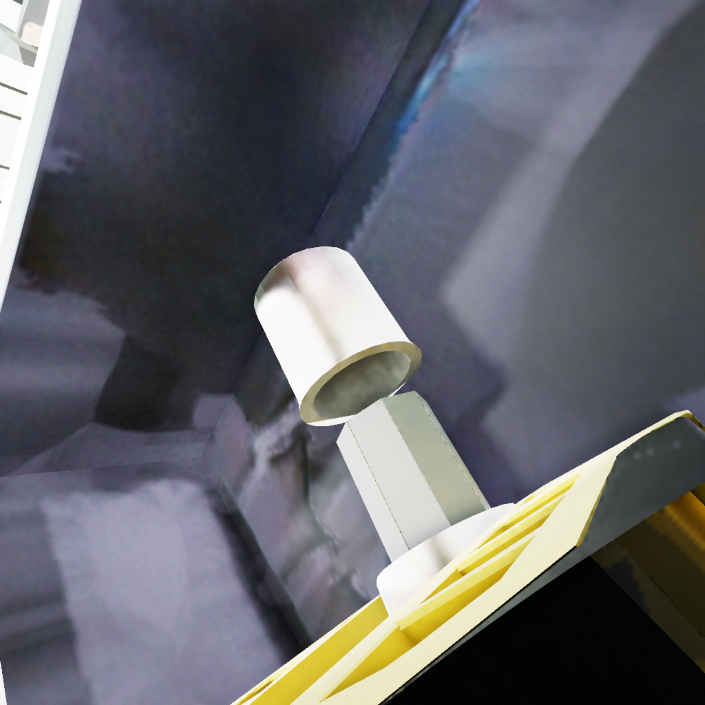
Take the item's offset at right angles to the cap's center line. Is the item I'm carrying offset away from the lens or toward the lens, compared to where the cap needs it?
It's offset away from the lens.
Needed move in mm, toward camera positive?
4.5 mm
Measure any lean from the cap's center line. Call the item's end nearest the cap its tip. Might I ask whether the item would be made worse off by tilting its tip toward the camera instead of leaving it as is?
No
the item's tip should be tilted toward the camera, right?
yes
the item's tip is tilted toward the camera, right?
no
